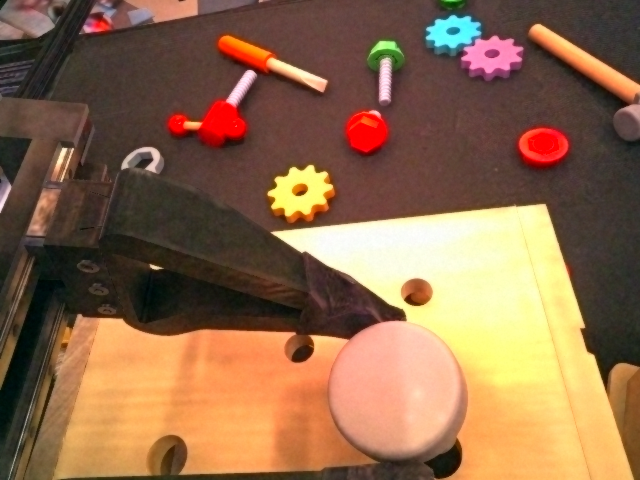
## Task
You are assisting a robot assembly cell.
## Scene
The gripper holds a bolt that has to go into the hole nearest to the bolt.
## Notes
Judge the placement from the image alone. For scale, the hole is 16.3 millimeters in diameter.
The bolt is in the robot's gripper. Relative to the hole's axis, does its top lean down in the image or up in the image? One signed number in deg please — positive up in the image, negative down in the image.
-1
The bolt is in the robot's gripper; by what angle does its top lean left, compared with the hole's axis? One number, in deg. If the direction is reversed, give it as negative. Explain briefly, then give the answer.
Bottom at (435, 432)
50 mm back along its center line: (395, 389)
If it were straight, that would be at (434, 381)
The difference has a component of 40.0 px left
At about 4.09 px/mm, that's 40.0 / 4.09 = 9.8 mm
Its top leans asin(9.8 / 50) = 11° that way, so its bottom points right
So: +11
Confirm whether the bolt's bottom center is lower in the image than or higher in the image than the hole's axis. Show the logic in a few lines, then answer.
Bottom at (435, 432), hole at (436, 451)
Gap along the axis ≈ 2.2 mm
Pushed straight in, it lands at (435, 433)
Its miss has a component of 17.5 px up in the image
Scale that way ≈ 3.24 px/mm
Offset = 17.5 / 3.24 = 5.4 mm
So: Higher
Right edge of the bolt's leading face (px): (457, 430)
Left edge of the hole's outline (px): (410, 452)
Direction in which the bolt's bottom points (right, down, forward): [0.38, 0.51, 0.77]
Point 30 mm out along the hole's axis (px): (435, 427)
